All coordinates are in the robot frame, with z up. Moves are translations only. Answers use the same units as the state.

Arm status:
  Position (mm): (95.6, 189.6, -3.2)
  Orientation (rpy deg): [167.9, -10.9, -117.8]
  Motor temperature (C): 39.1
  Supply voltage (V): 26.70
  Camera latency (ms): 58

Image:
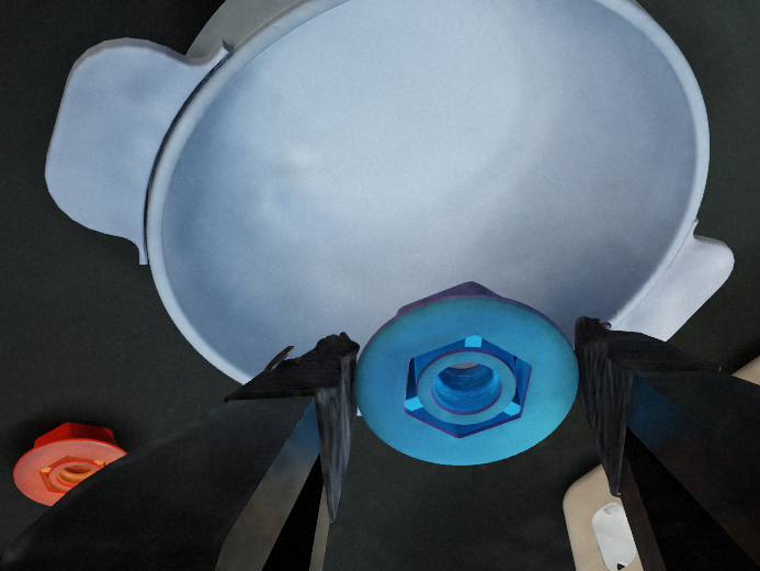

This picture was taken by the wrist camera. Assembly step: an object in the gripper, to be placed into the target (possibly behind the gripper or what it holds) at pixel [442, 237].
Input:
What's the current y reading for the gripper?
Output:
189.6 mm
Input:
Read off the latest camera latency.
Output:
58 ms
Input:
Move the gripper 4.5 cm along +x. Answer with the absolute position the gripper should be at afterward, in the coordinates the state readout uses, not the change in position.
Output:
(140.6, 189.6, -3.2)
